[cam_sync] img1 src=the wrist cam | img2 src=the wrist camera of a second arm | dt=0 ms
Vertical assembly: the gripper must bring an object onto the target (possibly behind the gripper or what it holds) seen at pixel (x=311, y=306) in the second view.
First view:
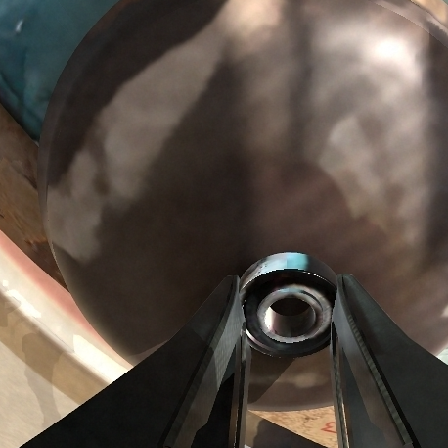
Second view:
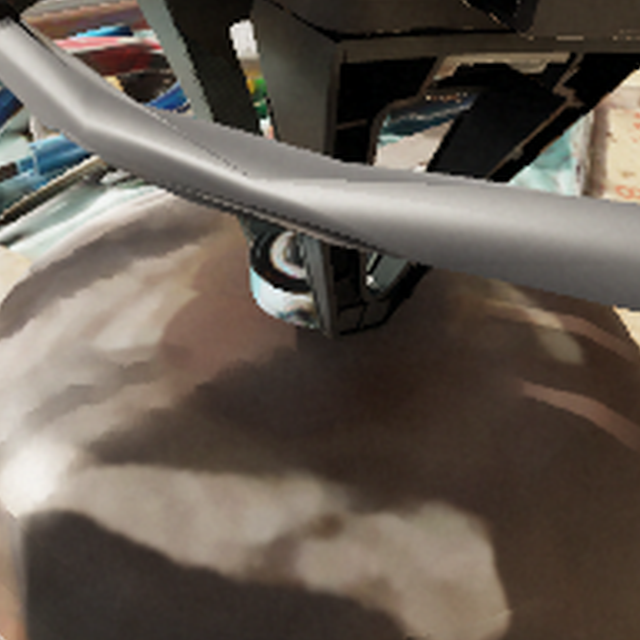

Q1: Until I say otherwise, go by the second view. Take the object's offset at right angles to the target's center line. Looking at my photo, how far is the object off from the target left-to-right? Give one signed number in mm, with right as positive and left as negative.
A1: +1.3 mm
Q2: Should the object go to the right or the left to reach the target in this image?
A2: The left
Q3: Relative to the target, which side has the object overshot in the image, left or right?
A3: Right
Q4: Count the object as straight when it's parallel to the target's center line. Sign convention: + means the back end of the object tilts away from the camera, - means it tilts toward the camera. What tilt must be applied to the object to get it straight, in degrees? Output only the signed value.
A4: +3
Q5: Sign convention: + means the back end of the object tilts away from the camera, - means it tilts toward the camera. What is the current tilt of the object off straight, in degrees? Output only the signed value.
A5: -3
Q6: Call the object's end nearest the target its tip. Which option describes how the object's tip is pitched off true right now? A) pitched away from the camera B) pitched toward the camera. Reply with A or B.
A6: A
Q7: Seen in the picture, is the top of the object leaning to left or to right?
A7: left
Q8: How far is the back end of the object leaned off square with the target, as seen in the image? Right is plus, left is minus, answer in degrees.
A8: -2°
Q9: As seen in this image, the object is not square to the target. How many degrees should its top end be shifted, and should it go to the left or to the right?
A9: 2 degrees, to the right
